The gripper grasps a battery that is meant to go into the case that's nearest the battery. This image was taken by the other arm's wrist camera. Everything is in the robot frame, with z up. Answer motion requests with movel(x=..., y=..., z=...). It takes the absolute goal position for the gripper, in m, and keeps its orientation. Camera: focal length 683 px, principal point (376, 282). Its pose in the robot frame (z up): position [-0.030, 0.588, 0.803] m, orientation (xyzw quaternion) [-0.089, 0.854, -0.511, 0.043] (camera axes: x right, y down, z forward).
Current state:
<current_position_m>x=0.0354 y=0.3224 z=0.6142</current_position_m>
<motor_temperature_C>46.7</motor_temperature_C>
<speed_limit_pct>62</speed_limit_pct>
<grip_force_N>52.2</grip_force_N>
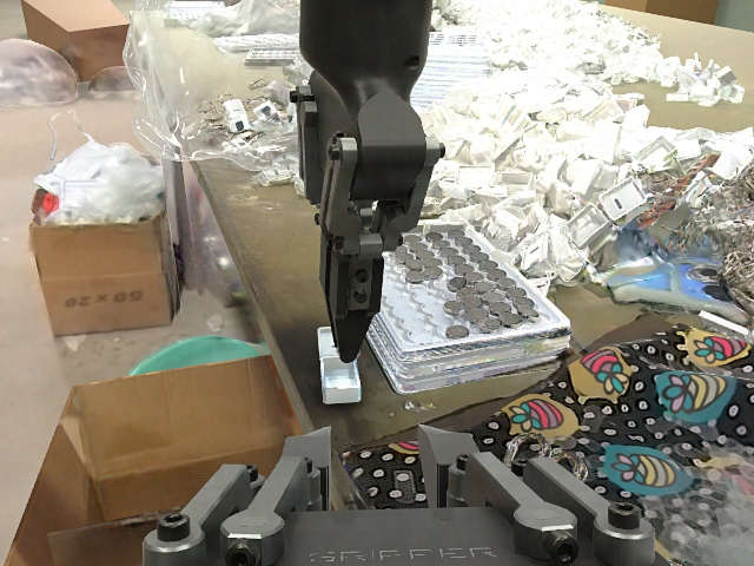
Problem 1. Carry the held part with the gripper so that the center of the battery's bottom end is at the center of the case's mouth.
movel(x=0.0391, y=0.3237, z=0.6046)
